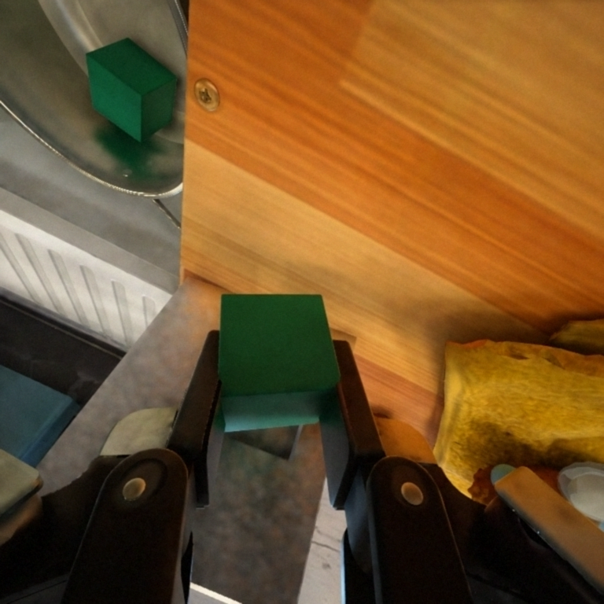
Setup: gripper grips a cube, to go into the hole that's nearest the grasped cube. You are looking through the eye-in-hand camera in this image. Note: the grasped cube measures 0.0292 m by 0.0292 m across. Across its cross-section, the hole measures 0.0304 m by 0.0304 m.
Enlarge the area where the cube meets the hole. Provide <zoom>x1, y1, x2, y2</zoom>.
<zoom>160, 300, 370, 510</zoom>
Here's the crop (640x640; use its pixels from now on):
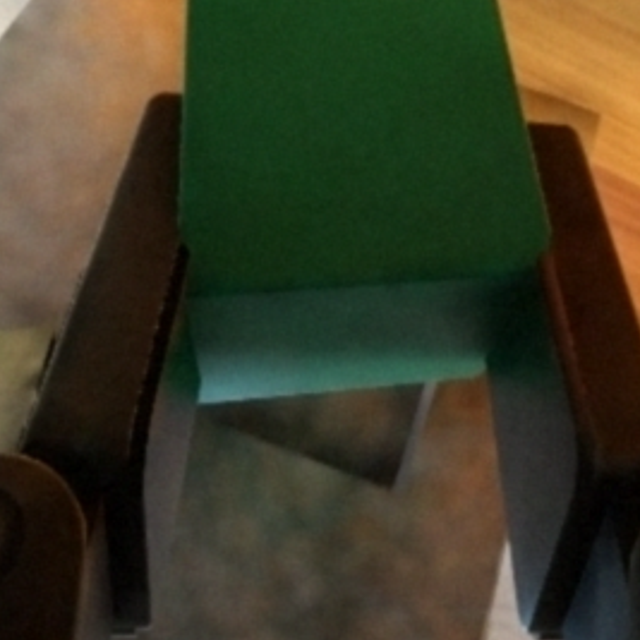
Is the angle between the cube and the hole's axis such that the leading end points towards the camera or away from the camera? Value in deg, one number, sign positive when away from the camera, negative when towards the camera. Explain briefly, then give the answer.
Leading end at [329, 252]
20 mm back along its center line: [349, 165]
If it were straight, that would be at [346, 167]
The difference has a component of 2.6 px away from the camera
At about 9.78 px/mm, that's 2.6 / 9.78 = 0.3 mm
Its tail end leans asin(0.3 / 20) = 1° that way, so its leading end points towards the camera
So: -1
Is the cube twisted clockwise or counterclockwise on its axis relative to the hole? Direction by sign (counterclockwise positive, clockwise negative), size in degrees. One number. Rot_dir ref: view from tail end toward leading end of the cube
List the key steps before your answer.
Across its leading end, its midline runs from [191, 260] to [459, 244]
Matched to the hole, that would run from [206, 205] to [455, 299]
So it's rolled about 25° counterclockwise
So: 25
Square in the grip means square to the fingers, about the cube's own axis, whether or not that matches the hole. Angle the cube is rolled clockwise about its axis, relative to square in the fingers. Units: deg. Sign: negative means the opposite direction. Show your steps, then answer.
Across its leading end, its midline runs from [191, 260] to [459, 244]
Square in the fingers, that would run from [193, 242] to [460, 261]
So it's rolled about 8° counterclockwise
So: -8
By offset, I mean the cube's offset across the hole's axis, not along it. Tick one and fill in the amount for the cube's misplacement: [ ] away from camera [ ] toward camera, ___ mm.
Away from camera, 2.4 mm
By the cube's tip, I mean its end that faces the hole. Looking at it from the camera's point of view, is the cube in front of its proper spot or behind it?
behind
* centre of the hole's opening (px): [323, 312]
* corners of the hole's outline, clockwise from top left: [257, 161], [478, 243], [403, 495], [141, 393]
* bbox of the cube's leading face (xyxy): [188, 131, 480, 406]
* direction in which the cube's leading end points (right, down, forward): [-0.18, 0.61, 0.77]
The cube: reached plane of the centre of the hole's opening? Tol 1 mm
no
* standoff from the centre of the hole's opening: 12.3 mm
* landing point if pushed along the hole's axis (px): [322, 291]
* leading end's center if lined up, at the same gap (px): [331, 273]
